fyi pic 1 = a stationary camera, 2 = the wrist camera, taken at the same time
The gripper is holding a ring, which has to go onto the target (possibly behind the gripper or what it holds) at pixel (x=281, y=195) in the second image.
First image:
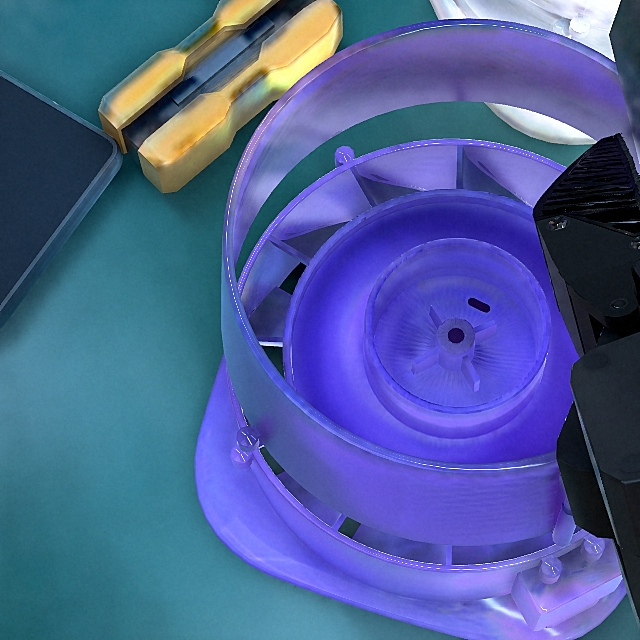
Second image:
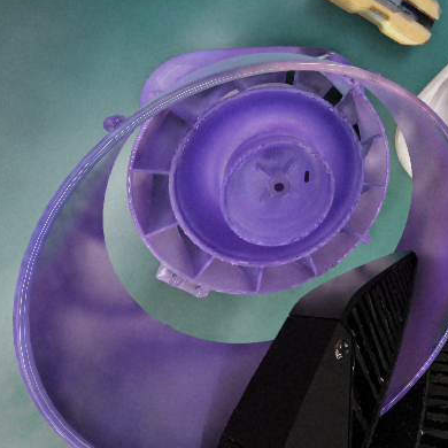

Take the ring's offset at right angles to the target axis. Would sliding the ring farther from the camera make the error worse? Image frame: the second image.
Yes
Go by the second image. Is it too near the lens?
No
